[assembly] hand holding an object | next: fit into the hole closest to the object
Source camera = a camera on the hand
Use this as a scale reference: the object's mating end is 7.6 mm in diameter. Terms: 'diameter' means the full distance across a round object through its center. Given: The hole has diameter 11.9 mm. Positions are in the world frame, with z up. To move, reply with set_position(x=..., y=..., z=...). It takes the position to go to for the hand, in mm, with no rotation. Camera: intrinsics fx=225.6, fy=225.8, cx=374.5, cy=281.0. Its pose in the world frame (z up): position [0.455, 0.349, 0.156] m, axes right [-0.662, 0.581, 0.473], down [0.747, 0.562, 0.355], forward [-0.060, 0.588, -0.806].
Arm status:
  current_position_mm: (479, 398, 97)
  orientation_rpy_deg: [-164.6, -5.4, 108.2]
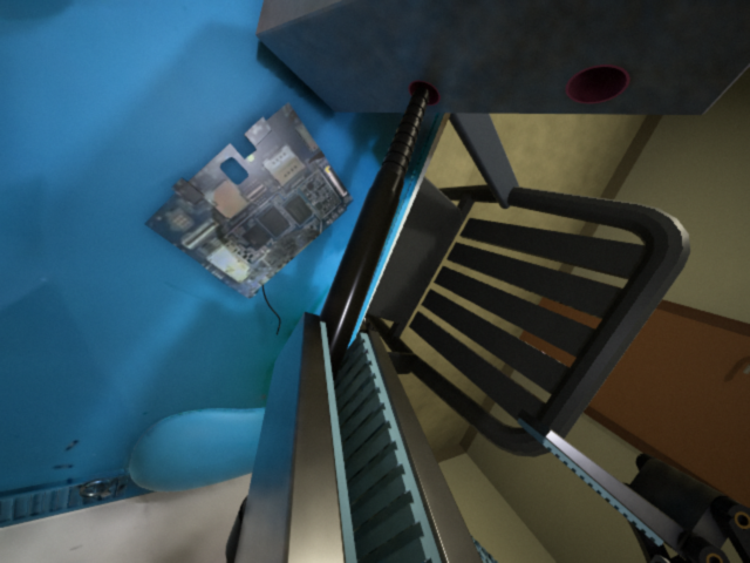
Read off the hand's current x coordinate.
479 mm
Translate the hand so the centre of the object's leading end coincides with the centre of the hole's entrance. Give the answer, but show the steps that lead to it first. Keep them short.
Now at (479, 398, 97)
Move by (-2, 1, -1)
x: 479 - 2 = 477
y: 398 + 1 = 399
z: 97 - 1 = 96
Answer: set_position(x=477, y=399, z=96)
